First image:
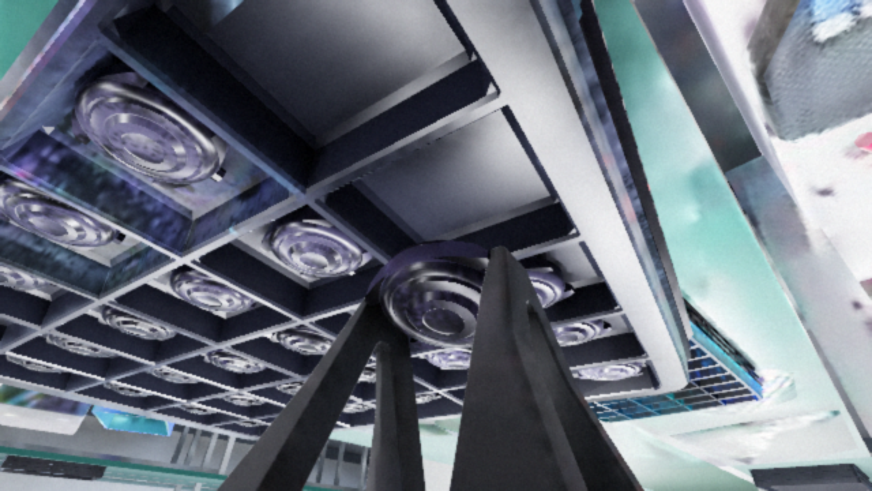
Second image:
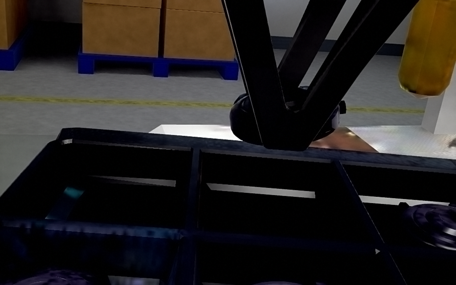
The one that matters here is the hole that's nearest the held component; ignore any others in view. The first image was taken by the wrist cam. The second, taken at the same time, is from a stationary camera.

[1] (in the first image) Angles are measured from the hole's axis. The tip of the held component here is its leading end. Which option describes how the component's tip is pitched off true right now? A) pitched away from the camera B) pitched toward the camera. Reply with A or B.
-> A

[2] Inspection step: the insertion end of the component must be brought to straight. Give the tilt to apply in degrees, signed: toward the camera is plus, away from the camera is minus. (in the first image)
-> 10°

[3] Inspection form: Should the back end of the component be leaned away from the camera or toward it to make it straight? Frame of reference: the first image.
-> The back end should be leaned 10° away from the camera.

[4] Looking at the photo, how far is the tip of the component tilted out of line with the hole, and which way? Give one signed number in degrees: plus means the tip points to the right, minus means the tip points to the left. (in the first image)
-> 7°

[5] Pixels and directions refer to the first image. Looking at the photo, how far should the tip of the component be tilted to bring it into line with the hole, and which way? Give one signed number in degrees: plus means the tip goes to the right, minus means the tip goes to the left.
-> -7°

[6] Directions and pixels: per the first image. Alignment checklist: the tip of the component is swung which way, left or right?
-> right
